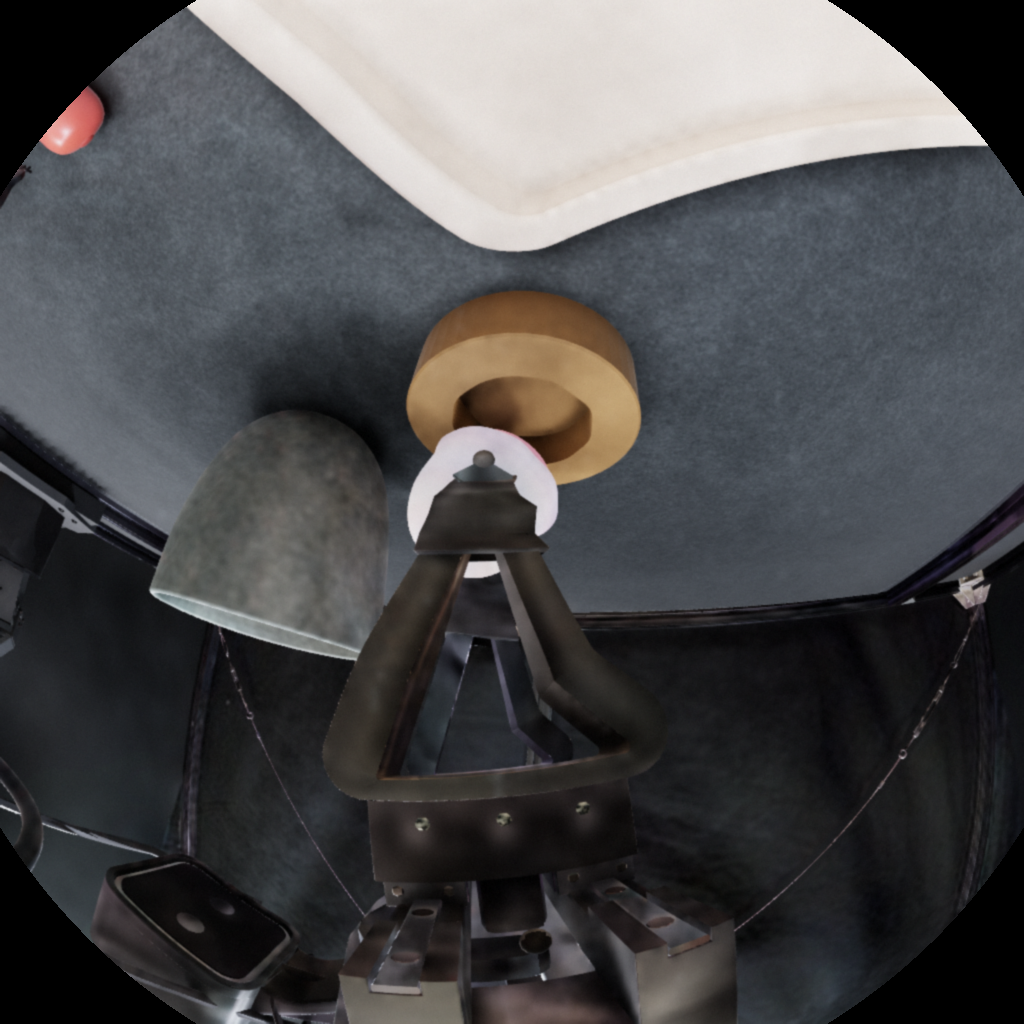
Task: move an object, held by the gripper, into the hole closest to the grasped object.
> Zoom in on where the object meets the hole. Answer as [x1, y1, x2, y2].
[400, 280, 710, 590]
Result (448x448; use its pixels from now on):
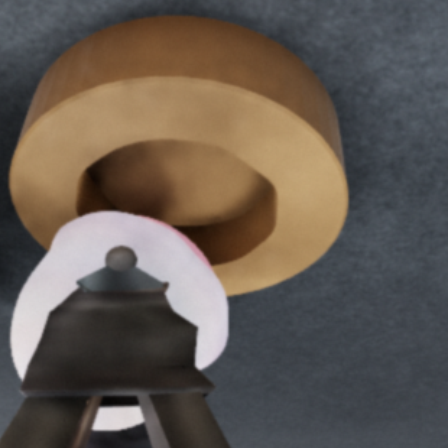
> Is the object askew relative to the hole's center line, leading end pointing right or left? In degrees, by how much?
23 deg right
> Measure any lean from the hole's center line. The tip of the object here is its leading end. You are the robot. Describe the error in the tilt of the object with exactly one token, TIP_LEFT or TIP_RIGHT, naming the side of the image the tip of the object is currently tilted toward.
TIP_RIGHT
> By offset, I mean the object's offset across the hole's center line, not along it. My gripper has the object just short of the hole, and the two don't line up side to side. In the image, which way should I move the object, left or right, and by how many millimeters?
Right, 3 mm
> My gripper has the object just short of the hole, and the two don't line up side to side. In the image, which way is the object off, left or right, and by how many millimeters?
Left, 3 mm
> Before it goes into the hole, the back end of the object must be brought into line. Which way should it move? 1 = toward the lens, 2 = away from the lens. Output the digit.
2
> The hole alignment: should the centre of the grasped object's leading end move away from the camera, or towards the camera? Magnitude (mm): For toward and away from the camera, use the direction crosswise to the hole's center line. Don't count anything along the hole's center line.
12 mm towards
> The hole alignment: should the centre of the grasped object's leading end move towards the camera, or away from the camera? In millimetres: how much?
12 mm towards
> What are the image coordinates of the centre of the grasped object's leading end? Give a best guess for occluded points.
[157, 267]
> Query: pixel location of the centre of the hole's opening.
[176, 212]
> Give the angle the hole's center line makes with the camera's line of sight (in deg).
51
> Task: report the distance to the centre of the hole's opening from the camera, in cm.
14.2 cm
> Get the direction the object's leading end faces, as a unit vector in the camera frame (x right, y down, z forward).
[0.47, -0.71, 0.53]
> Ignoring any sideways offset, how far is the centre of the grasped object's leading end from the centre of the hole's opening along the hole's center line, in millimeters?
8 mm
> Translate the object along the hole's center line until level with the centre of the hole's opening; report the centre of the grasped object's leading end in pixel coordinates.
[160, 240]
